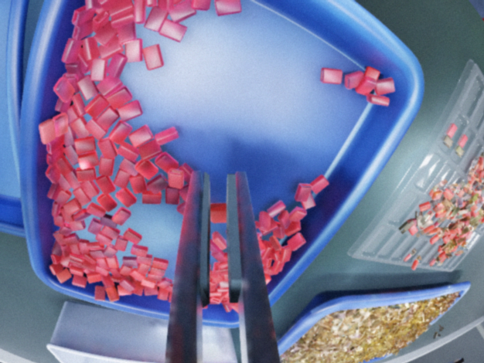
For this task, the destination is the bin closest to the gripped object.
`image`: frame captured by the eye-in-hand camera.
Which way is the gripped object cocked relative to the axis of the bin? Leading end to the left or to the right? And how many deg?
Right, 3.2 deg

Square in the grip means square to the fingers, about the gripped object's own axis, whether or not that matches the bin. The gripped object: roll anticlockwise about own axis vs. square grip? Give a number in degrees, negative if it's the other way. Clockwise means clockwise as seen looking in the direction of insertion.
+2.4

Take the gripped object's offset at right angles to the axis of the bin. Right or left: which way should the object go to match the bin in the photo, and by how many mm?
Left, 15.5 mm

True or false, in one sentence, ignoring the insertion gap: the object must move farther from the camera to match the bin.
True, it must move farther from the camera.

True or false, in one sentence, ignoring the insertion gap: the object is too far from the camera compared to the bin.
False, it is not too far from the camera.

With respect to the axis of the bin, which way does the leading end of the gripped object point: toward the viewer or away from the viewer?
Toward

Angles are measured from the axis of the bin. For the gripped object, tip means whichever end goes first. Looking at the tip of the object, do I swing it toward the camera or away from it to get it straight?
Away

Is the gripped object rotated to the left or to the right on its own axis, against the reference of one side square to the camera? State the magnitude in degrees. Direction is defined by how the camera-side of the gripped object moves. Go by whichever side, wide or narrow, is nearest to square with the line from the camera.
Left, 2.4 deg
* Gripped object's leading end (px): (219, 208)
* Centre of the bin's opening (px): (186, 205)
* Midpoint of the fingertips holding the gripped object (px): (218, 191)
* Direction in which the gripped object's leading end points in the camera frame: [-0.05, -0.83, 0.55]
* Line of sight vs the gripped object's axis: 61.4 deg
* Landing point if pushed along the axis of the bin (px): (217, 190)
